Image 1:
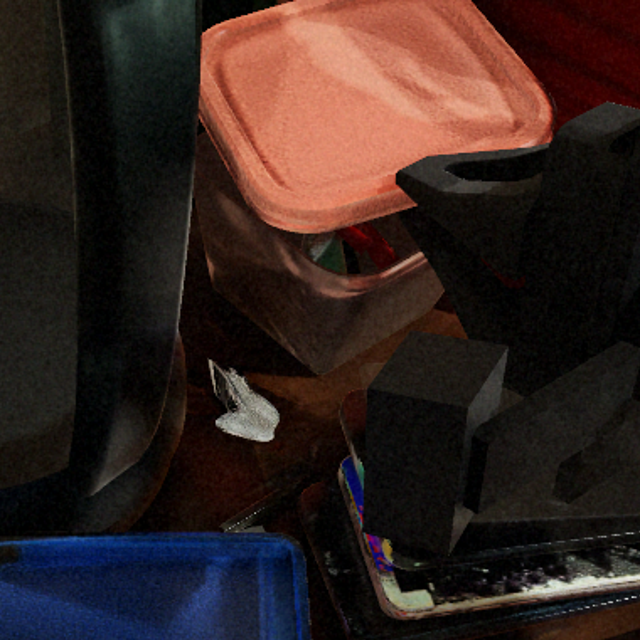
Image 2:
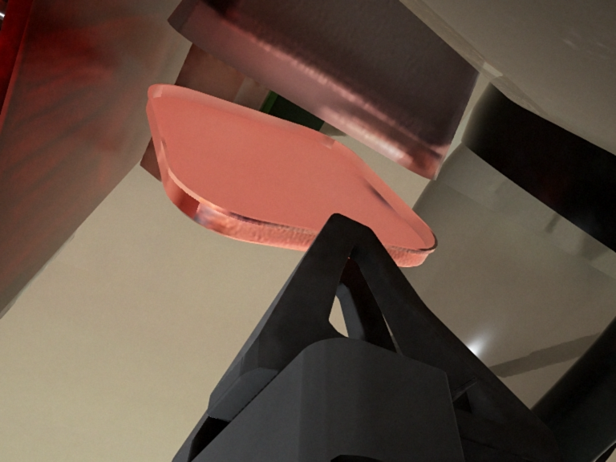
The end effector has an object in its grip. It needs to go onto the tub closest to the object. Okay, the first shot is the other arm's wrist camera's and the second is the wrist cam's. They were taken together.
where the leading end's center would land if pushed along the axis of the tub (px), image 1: [342, 178]
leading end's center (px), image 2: [290, 159]
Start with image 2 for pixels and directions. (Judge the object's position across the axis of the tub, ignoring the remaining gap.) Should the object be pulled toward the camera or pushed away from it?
pushed
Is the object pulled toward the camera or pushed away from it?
pulled
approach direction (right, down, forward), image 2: [0.50, -0.78, -0.37]
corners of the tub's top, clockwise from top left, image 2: [149, 19], [210, 11], [387, 119], [452, 195]
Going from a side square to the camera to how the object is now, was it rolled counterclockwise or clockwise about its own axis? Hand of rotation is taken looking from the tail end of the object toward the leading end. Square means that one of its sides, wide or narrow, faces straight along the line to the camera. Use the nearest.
clockwise
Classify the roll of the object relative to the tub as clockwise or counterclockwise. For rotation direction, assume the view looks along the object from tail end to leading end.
clockwise
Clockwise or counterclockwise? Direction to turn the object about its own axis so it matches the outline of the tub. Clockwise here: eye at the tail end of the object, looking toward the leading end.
counterclockwise
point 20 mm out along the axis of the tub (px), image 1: [361, 113]
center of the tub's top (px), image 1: [349, 166]
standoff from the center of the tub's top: 27.4 mm
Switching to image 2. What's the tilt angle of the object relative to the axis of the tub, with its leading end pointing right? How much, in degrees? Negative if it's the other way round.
-6
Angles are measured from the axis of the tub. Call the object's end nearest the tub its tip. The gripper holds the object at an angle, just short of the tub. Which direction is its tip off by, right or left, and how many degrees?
Left, 6 degrees
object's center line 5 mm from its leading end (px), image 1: [361, 90]
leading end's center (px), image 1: [359, 104]
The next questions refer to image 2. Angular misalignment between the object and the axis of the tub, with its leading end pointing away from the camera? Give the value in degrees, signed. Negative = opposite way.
-2
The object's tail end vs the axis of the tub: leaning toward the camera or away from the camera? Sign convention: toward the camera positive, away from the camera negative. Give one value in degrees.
-2
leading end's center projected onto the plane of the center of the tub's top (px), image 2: [325, 98]
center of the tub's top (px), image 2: [308, 86]
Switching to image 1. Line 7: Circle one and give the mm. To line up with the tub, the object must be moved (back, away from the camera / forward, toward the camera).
Back, away from the camera, 8.1 mm
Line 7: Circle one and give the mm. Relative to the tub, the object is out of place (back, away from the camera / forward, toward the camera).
Forward, toward the camera, 8.1 mm
